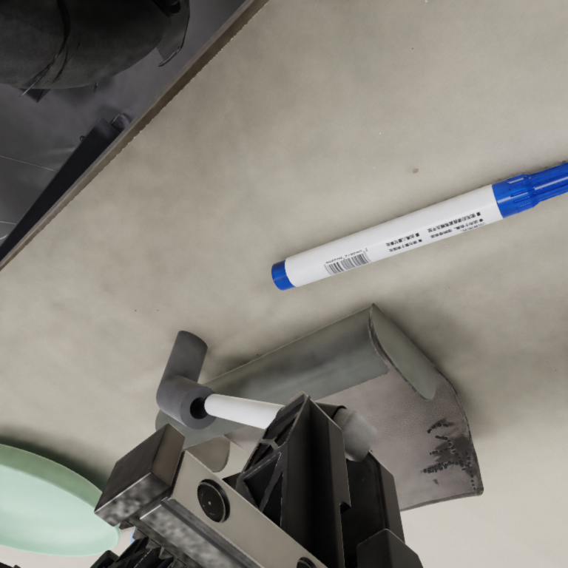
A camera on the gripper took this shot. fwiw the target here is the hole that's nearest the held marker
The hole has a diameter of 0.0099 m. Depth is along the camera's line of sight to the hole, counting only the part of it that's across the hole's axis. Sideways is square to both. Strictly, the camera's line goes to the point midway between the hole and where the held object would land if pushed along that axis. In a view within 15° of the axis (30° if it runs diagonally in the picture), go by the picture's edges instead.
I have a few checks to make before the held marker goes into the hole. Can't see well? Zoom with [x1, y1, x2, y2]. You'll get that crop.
[170, 370, 270, 470]
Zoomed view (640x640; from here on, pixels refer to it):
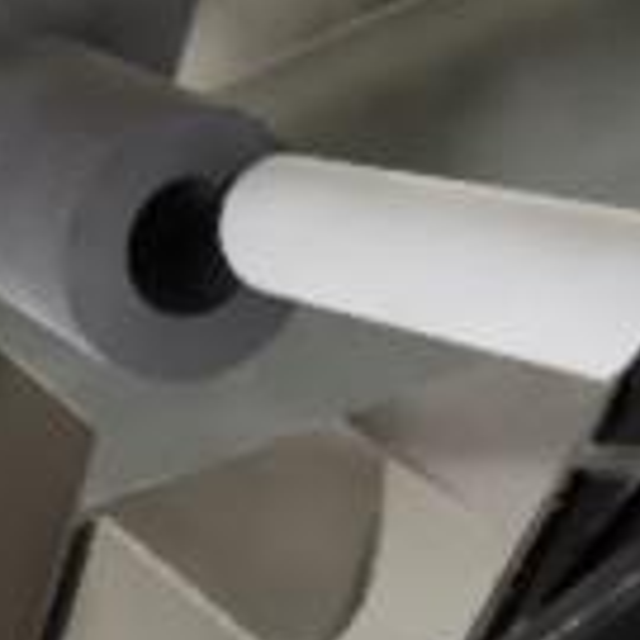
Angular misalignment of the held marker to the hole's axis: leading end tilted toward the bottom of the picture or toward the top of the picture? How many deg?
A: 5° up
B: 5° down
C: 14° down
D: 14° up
B
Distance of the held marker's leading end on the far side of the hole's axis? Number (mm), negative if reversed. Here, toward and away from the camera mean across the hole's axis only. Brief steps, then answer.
Leading end at [255, 217], hole at [193, 245]
Gap along the axis ≈ 2.7 mm
Pushed straight in, it lands at [239, 209]
Its miss has a component of 24.6 px to the far side
Scale that way ≈ 12.85 px/mm
Offset = 24.6 / 12.85 = 1.9 mm
=> +1.9
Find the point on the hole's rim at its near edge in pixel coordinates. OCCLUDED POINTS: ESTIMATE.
[135, 217]
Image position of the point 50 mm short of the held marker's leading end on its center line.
[570, 284]
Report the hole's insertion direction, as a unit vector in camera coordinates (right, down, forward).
[-0.52, -0.01, 0.85]
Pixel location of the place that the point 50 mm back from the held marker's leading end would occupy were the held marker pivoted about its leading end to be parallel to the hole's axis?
[609, 389]
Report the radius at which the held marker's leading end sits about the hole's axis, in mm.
4.1 mm
